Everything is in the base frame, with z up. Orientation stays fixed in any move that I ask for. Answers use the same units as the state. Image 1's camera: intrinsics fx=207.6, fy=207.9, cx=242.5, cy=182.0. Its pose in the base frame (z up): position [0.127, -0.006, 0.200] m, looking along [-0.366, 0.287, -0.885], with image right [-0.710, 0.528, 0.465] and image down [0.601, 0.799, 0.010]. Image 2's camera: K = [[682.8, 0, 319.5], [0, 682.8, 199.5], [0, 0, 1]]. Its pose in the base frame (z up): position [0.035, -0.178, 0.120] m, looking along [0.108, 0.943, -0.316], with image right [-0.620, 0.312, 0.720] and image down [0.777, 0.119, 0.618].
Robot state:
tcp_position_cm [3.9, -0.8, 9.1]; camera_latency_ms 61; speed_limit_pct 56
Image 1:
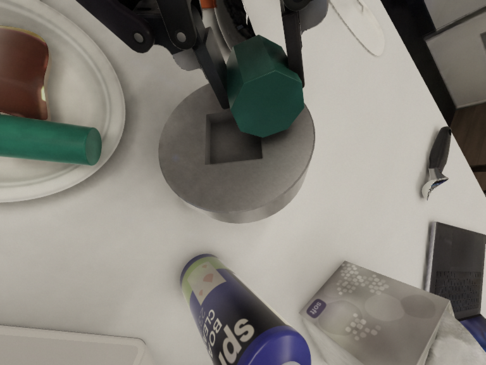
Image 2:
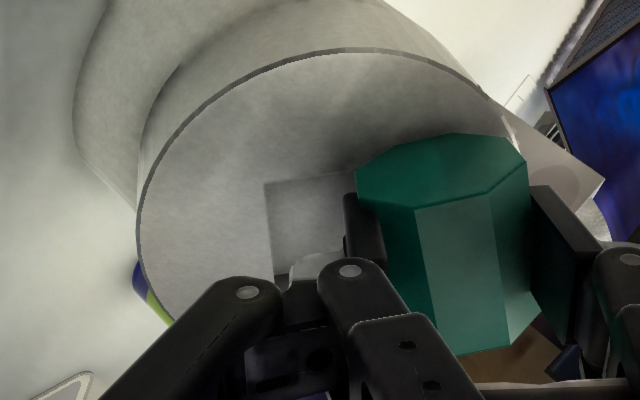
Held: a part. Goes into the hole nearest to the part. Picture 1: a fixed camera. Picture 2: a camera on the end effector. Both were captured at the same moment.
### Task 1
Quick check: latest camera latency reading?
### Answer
61 ms
